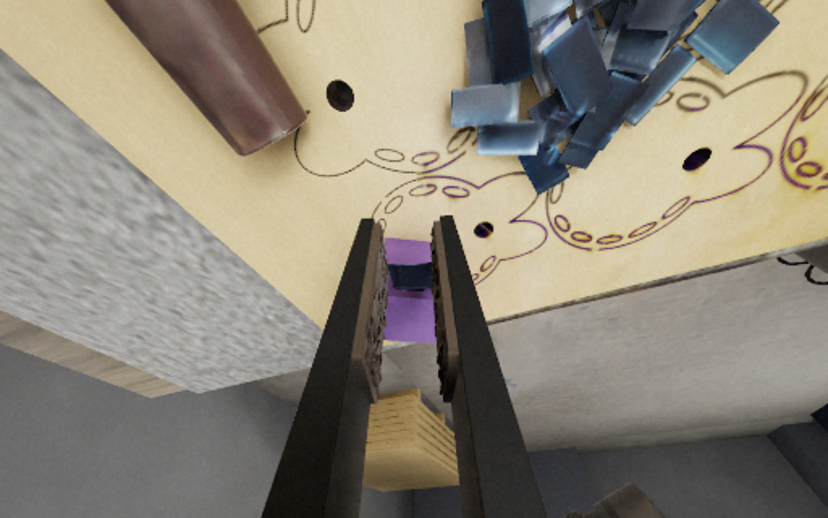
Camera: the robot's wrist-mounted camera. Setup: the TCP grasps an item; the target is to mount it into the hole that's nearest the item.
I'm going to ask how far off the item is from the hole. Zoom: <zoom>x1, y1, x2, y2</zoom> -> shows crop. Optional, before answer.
<zoom>310, 160, 480, 330</zoom>
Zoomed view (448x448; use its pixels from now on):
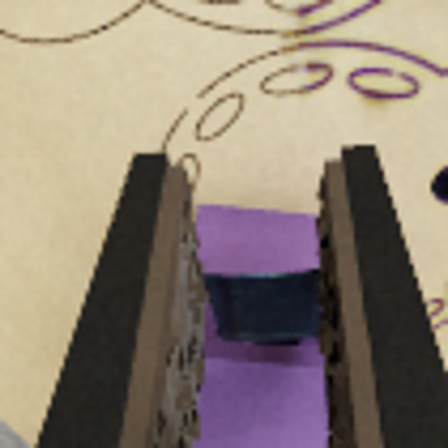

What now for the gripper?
Tilt the item's back end 7 degrees right and 24 degrees farther from the camera, pivoting on its leading end. Move the item 5 mm farther from the camera. Then slide it straight in.
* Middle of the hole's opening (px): (268, 337)
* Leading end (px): (270, 337)
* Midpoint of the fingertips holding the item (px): (258, 237)
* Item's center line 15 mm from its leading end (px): (264, 302)
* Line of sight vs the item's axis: 20 degrees
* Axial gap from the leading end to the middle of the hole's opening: 5 mm
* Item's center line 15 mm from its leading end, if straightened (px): (284, 270)
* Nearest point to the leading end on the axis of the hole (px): (272, 316)
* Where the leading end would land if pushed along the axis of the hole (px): (266, 358)
